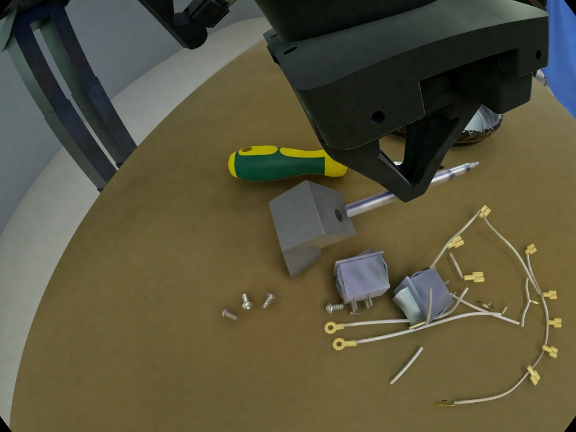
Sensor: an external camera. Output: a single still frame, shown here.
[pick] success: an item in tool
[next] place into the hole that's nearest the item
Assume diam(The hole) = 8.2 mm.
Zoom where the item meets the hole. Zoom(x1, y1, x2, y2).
zoom(330, 160, 430, 260)
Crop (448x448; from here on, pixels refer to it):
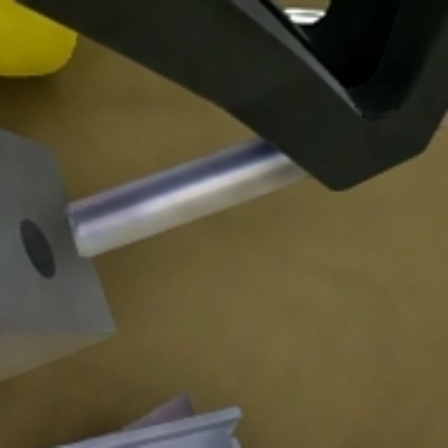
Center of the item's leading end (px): [71, 233]
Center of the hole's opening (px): [38, 248]
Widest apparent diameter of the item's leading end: 58 px
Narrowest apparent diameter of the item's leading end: 4 px
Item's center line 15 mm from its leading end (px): [182, 193]
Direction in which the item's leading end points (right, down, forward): [-0.93, 0.33, 0.16]
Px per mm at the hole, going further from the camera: 2.9
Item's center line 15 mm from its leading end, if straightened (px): [176, 184]
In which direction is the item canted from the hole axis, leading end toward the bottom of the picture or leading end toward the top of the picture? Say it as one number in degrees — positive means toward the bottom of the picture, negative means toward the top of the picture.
-5
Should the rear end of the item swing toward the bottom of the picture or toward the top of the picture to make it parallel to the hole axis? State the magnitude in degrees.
5° up
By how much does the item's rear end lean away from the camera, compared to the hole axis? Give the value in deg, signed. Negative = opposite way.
24
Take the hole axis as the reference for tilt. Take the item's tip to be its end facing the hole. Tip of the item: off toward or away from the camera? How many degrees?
Toward, 24°
